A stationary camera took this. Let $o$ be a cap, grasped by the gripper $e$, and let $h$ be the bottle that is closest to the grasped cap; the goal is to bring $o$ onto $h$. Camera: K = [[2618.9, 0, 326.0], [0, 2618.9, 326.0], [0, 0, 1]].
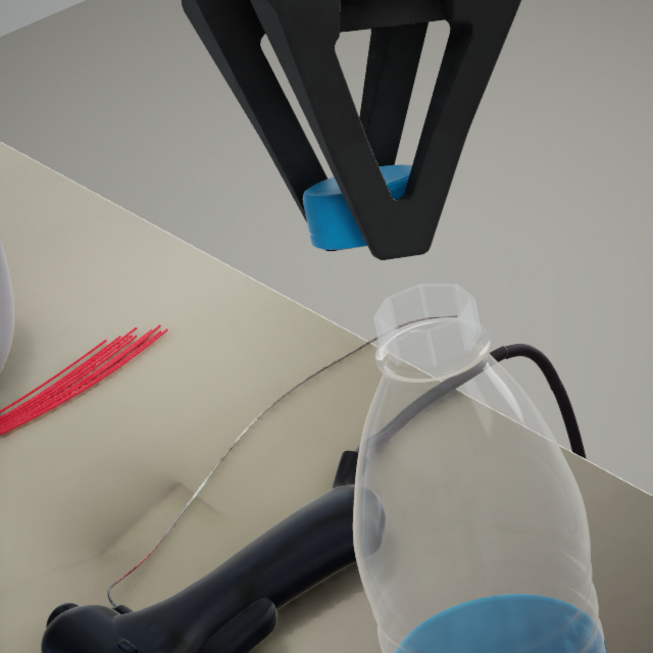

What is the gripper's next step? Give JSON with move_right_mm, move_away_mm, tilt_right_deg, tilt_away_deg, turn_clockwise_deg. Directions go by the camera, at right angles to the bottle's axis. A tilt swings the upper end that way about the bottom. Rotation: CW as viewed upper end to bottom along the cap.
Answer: {"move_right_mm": 9.0, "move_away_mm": -2.9, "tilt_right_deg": 0, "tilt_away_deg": -15, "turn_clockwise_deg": 0}

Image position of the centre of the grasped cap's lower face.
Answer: (373, 232)

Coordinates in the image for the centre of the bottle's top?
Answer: (423, 307)

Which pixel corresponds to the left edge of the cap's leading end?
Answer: (311, 245)

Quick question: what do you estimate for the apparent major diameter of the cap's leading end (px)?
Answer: 125 px

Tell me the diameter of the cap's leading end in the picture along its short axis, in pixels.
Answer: 24 px

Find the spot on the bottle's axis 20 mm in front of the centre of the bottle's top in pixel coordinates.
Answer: (410, 241)

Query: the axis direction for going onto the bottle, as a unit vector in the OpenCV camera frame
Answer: [0.19, 0.86, 0.48]

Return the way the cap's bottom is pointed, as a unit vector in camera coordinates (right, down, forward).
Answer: [0.21, 0.95, 0.22]

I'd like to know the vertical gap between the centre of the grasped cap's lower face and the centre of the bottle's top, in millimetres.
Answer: 23.4 mm

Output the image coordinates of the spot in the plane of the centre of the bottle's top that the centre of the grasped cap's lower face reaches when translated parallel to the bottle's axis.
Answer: (389, 309)

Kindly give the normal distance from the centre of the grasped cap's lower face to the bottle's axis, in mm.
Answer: 9.5 mm
